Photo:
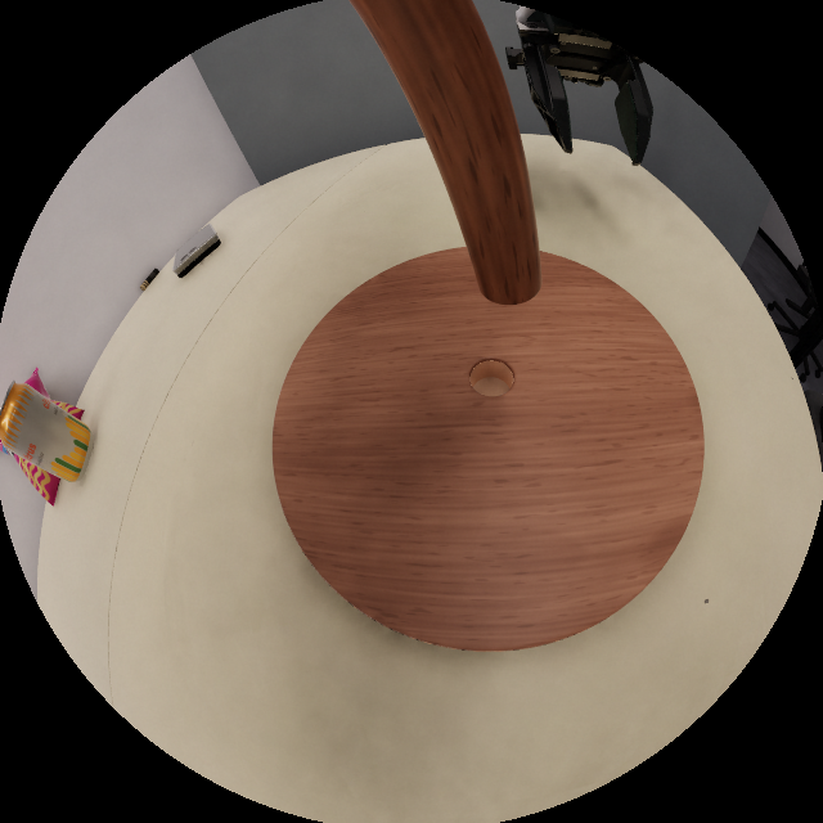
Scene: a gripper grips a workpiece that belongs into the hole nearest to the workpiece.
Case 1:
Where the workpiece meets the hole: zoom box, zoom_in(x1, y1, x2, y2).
zoom_in(300, 100, 620, 420)
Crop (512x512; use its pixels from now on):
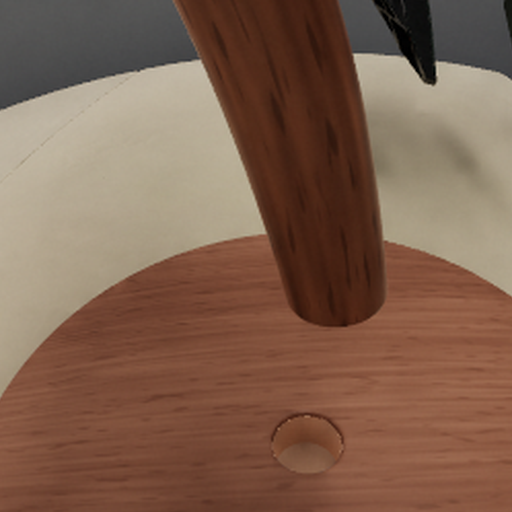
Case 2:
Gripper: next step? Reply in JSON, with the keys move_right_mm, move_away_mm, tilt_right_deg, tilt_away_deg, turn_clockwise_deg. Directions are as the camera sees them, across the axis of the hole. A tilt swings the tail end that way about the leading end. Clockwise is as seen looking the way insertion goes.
{"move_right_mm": -3.6, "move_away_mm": 2.5, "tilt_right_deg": 8, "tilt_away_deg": 4, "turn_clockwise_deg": 0}
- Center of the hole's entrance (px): [307, 441]
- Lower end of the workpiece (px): [337, 294]
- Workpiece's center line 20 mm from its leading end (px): [303, 138]
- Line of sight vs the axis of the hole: 34°
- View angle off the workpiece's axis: 48°
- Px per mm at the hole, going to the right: 5.5
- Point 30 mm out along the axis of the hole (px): [307, 311]
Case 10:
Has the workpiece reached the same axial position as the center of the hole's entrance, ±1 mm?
No
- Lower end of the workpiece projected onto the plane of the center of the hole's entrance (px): [326, 454]
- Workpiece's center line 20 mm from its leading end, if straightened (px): [335, 132]
